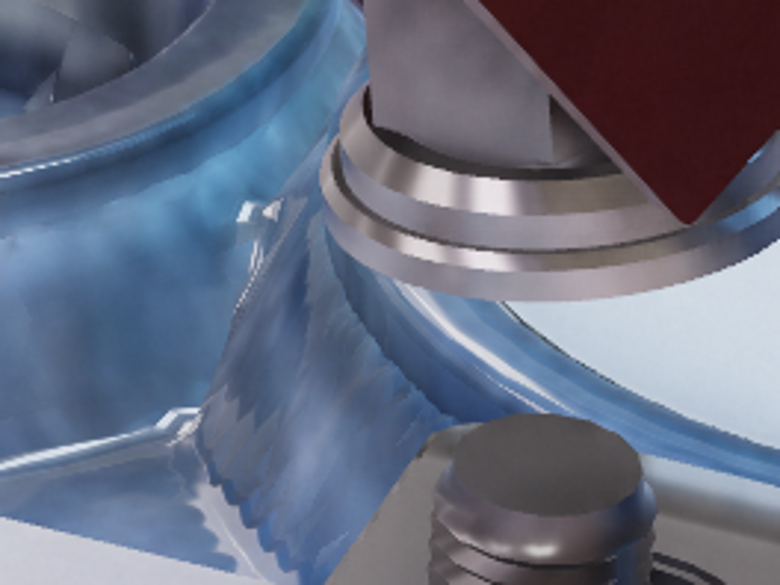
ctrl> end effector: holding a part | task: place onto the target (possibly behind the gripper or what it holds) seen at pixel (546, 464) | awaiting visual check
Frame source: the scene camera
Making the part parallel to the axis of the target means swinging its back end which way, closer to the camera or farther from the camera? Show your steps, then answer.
Bottom at [569, 189]
10 mm back along its center line: [559, 50]
If it were straight, that would be at [579, 55]
The difference has a component of 6.0 px farther from the camera
At about 7.79 px/mm, that's 6.0 / 7.79 = 0.8 mm
Its back end leans asin(0.8 / 10) = 5° that way, so its bottom points closer to the camera
So: Closer

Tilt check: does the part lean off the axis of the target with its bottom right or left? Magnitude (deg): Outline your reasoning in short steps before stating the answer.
Bottom at [569, 189]
10 mm back along its center line: [559, 50]
If it were straight, that would be at [579, 55]
The difference has a component of 20.2 px left
At about 15.69 px/mm, that's 20.2 / 15.69 = 1.3 mm
Its back end leans asin(1.3 / 10) = 7° that way, so its bottom points right
So: Right, 7 deg
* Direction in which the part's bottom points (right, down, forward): [0.11, 0.90, 0.42]
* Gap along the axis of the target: 21.2 mm
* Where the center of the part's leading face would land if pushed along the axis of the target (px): [549, 464]
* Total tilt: 9 deg
